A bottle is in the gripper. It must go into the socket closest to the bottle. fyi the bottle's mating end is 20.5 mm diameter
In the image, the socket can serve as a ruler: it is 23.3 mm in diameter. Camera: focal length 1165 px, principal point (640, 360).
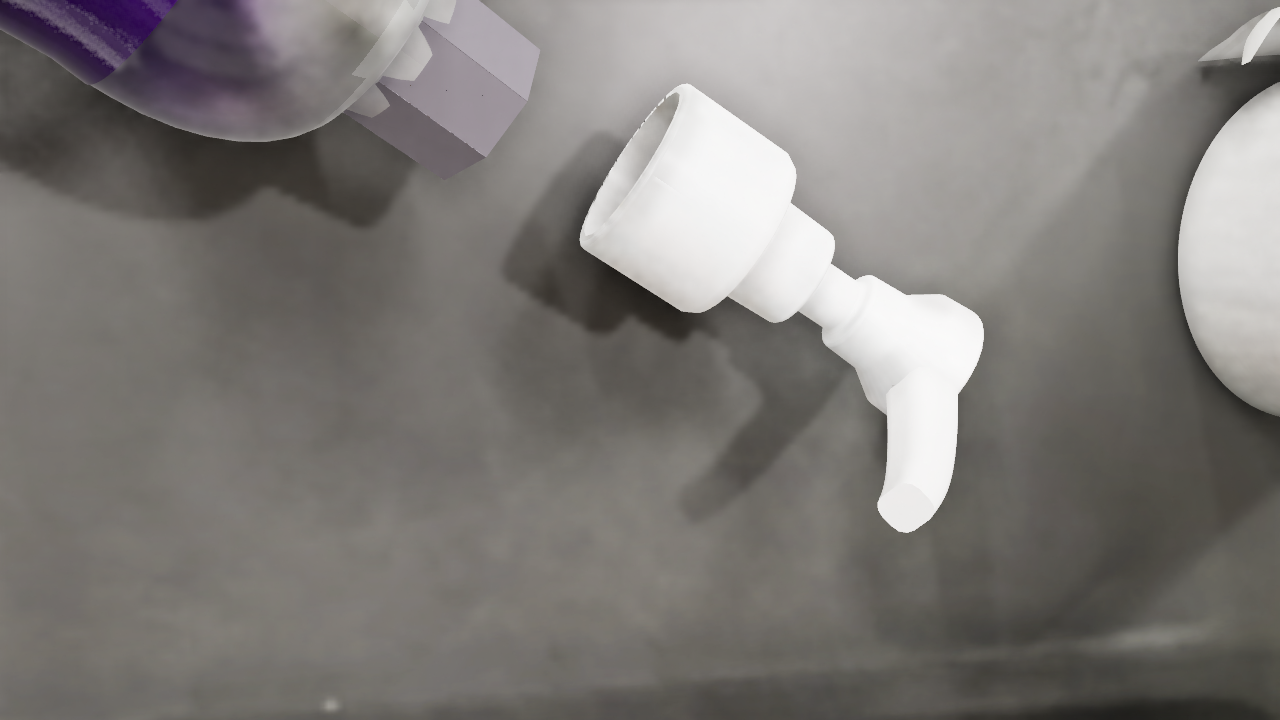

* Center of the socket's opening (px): (631, 164)
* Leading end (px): (482, 106)
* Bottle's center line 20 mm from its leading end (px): (354, 13)
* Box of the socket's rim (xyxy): [584, 92, 679, 234]
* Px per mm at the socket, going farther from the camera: 1.2
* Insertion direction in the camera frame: [0.82, 0.51, 0.25]
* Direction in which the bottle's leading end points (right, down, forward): [0.69, 0.43, 0.58]
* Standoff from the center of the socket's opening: 21.5 mm
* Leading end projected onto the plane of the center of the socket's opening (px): (620, 196)
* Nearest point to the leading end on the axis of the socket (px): (499, 76)
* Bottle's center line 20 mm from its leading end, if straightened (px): (345, 16)

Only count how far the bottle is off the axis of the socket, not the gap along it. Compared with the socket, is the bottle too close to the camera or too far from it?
Too close

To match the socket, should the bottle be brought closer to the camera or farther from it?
Farther

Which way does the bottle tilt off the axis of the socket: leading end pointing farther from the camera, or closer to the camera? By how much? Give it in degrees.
Farther, 21°

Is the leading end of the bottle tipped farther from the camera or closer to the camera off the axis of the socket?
Farther

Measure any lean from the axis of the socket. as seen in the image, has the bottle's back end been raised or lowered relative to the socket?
it's been raised.

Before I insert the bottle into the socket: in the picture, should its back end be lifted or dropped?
Dropped

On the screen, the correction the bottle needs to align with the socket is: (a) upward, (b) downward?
(a) upward
